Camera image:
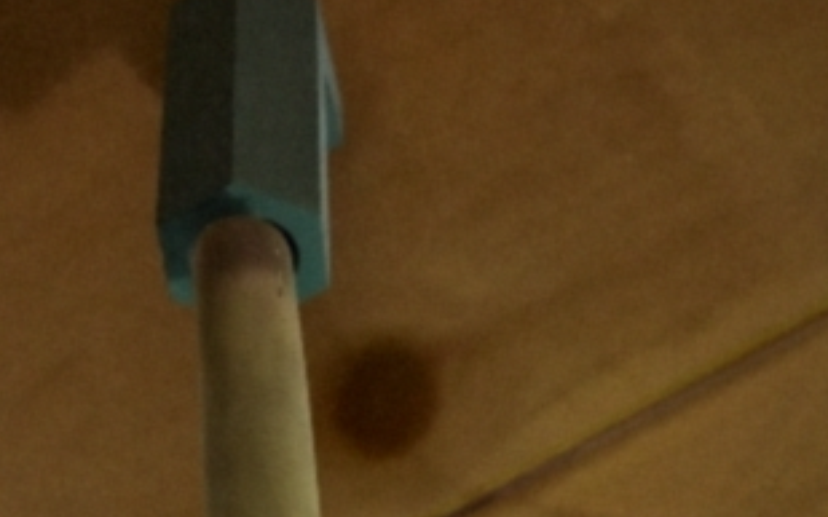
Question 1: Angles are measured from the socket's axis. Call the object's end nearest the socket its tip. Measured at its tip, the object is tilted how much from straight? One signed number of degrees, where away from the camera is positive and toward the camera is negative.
+3°
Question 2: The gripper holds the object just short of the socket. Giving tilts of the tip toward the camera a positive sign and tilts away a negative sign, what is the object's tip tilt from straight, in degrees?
-3°
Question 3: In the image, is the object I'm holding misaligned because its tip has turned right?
No
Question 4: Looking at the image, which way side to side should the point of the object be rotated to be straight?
Right
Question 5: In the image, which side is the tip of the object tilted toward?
Left
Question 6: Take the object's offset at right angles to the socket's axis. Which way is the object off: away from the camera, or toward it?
toward
